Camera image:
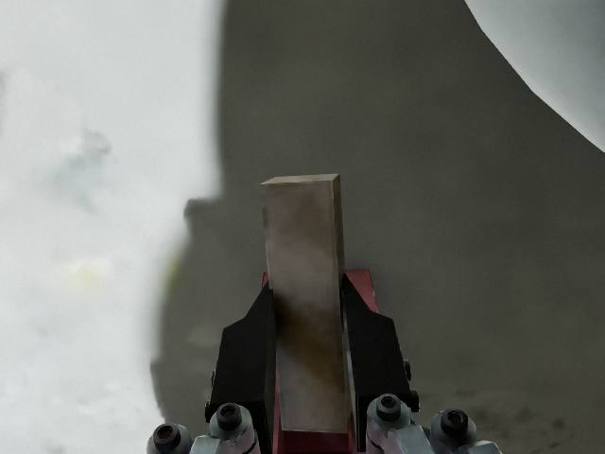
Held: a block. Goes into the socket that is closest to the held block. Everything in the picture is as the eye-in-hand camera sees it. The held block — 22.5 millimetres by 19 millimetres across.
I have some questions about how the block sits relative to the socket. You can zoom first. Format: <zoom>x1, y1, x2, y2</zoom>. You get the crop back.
<zoom>130, 94, 490, 454</zoom>
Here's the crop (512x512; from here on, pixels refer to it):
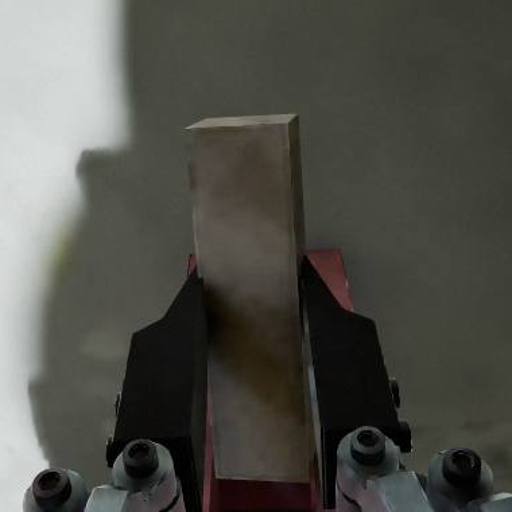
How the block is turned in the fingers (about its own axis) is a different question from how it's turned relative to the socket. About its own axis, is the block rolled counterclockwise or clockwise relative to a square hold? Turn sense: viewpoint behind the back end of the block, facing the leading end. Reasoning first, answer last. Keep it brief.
Across its leading end, its midline runs from x=223, y=456 to x=313, y=460
Square in the fingers, that would run from x=222, y=460 to x=313, y=455
So it's rolled about 10° clockwise
Answer: Clockwise
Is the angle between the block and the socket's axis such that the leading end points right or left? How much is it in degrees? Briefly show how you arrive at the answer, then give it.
Leading end at x=268, y=458
50 mm back along its center line: x=254, y=265
If it were straight, that would be at x=260, y=295
The difference has a component of 4.1 px left
At about 4.48 px/mm, that's 4.1 / 4.48 = 0.9 mm
Its back end leans asin(0.9 / 50) = 1° that way, so its leading end points right
Answer: Right, 1°
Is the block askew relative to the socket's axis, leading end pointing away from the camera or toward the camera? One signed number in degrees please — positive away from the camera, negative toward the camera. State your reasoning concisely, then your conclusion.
If it were straight, the block would be seen about 41° from end-on
It's seen about 57° from end-on
Its back end leans 57 - 41 = 16° away from the camera, so its leading end points toward the camera
Answer: -16
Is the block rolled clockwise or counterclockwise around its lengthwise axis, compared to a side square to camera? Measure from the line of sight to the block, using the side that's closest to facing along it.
Clockwise
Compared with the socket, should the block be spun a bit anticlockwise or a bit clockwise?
anticlockwise
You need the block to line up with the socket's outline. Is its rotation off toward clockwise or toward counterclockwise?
It's off toward clockwise.
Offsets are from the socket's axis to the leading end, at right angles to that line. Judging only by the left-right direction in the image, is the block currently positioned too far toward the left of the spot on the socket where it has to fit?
No
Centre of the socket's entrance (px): x=262, y=472
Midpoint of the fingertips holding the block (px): x=252, y=261
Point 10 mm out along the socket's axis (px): x=260, y=444
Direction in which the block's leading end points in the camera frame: [0.07, 0.98, 0.20]
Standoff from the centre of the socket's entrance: 4.4 mm
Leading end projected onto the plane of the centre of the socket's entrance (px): x=268, y=470
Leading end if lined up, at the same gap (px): x=261, y=460
